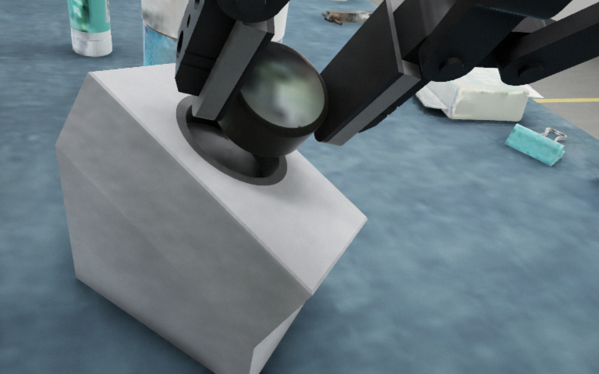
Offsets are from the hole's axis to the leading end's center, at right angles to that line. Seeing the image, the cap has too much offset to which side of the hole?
The right

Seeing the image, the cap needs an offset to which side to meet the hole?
The left

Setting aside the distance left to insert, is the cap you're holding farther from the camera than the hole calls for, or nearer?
Farther

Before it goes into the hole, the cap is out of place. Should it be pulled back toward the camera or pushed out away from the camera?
Pulled back

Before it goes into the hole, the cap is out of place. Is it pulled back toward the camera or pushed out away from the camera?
Pushed out

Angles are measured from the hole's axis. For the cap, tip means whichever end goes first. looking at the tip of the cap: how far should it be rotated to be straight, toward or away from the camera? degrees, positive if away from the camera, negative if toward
-25.8°
